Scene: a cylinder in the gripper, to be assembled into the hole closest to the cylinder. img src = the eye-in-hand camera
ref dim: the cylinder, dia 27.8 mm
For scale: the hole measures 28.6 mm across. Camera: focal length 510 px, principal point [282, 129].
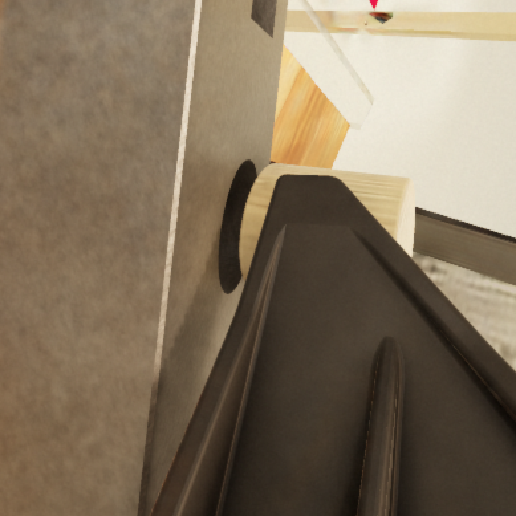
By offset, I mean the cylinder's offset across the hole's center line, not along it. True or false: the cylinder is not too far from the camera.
False
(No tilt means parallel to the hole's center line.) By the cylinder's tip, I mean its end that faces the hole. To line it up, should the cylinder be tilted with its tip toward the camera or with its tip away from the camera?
Tilt it 10° with its tip toward the camera.
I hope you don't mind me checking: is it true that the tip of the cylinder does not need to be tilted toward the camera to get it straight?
No
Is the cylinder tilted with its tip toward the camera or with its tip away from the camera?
It's tilted 10° with its tip away from the camera.
